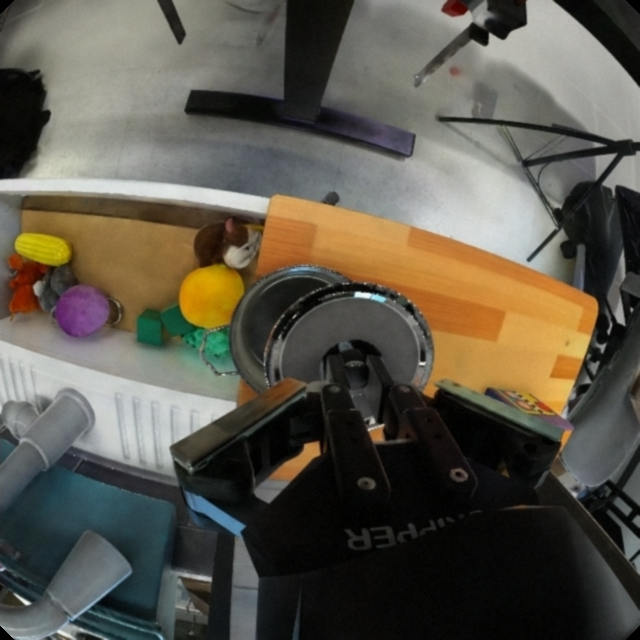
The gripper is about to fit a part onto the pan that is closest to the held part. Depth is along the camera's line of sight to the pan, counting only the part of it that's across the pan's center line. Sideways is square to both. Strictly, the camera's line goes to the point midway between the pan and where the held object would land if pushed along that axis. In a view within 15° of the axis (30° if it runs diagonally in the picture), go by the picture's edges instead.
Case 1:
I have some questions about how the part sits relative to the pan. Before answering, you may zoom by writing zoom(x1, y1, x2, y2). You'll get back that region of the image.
zoom(190, 130, 550, 490)
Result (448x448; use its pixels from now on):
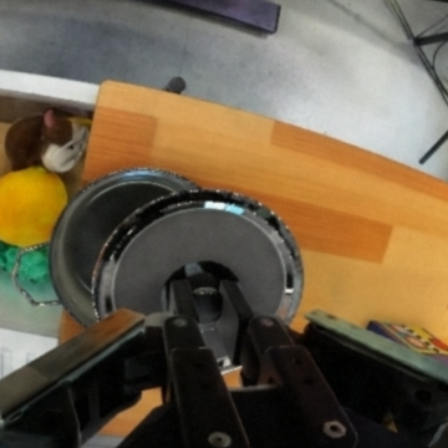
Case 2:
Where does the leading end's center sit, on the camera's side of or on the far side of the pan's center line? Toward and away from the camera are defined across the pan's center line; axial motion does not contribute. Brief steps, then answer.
Leading end at (200, 294), pan at (142, 263)
Gap along the axis ≈ 31.0 mm
Pushed straight on, it lands at (188, 270)
Its miss has a component of 22.9 px away from the camera
Scale that way ≈ 1.77 px/mm
Offset = 22.9 / 1.77 = 12.9 mm
Answer: Far side
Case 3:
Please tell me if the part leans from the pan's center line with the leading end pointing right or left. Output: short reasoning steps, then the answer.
Leading end at (200, 294)
10 mm back along its center line: (204, 304)
If it were straight, that would be at (205, 303)
The difference has a component of 2.3 px left
At about 2.3 px/mm, that's 2.3 / 2.3 = 1.0 mm
Its back end leans asin(1.0 / 10) = 6° that way, so its leading end points right
Answer: Right
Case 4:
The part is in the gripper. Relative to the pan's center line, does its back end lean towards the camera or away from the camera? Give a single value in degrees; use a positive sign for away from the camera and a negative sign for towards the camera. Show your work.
Leading end at (200, 294)
10 mm back along its center line: (204, 304)
If it were straight, that would be at (205, 303)
The difference has a component of 0.9 px away from the camera
At about 2.0 px/mm, that's 0.9 / 2.0 = 0.4 mm
Its back end leans asin(0.4 / 10) = 2° that way, so its leading end points towards the camera
Answer: 2
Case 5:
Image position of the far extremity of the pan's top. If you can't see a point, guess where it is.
(174, 339)
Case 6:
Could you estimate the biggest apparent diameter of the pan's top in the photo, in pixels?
188
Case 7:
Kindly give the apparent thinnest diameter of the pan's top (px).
176
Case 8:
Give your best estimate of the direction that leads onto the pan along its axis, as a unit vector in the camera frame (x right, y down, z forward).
[-0.12, -0.26, 0.96]
